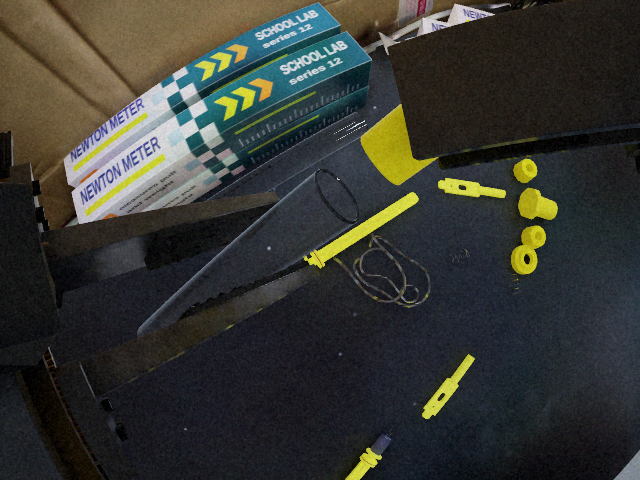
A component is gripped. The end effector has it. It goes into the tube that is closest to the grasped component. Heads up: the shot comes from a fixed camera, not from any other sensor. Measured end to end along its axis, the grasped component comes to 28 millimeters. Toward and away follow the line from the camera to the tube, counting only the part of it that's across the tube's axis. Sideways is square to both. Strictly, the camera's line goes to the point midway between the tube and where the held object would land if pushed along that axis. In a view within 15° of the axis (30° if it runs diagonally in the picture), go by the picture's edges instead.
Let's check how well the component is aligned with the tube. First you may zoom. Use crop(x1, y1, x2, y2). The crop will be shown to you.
crop(290, 100, 460, 270)
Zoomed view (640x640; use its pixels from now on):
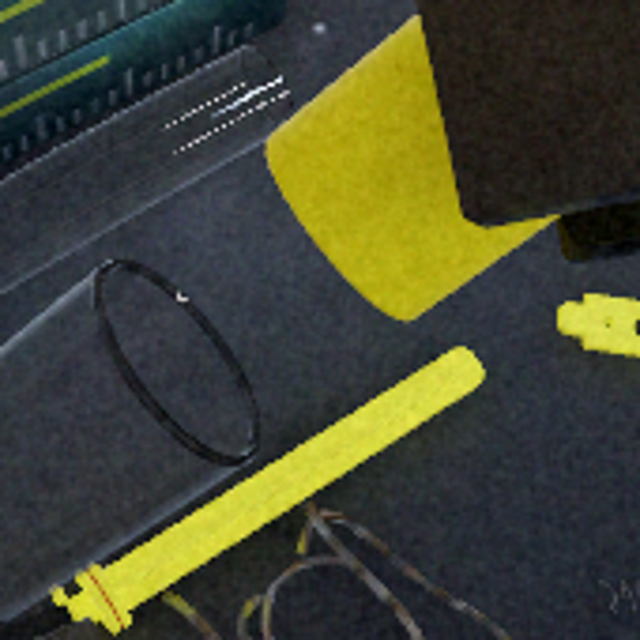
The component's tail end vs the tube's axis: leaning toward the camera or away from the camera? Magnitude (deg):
0 degrees
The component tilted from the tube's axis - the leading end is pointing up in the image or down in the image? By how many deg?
down, 2 degrees
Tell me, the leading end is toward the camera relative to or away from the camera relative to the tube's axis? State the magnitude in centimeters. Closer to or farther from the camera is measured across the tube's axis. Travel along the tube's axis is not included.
toward, 0.28 cm
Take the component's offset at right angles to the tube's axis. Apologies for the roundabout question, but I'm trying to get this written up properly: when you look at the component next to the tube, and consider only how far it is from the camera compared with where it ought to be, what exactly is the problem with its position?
It's too close to the camera
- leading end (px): (339, 229)
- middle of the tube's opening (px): (183, 358)
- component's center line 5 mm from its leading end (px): (395, 186)
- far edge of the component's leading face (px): (360, 215)
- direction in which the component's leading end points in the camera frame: [-0.70, 0.51, 0.51]
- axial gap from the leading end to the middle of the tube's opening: 1.64 cm
